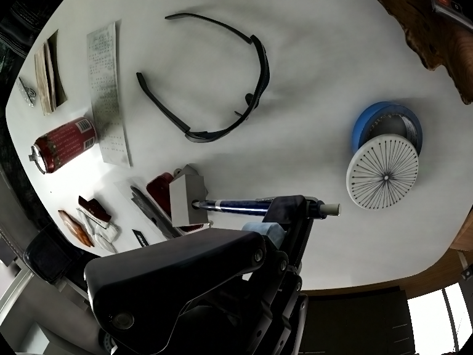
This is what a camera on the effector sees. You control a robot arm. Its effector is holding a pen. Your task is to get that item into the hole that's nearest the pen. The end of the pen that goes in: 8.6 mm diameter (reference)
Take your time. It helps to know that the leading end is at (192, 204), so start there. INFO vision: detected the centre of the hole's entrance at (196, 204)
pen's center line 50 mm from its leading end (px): (223, 206)
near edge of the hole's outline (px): (191, 205)
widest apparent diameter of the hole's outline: 11 px
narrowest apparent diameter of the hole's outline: 9 px
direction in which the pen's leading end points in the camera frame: [-0.69, 0.07, 0.72]
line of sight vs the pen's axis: 31 degrees
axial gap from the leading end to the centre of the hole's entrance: 2.2 mm
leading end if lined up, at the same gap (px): (197, 204)
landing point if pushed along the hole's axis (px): (191, 204)
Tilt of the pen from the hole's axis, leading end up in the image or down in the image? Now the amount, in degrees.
up, 11 degrees
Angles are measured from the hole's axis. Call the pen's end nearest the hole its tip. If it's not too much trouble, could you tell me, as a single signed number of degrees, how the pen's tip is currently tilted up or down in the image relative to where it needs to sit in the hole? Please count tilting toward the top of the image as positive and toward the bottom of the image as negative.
+11°
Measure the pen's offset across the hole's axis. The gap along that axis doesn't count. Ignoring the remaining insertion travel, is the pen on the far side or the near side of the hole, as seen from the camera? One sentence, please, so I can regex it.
It is on the near side.
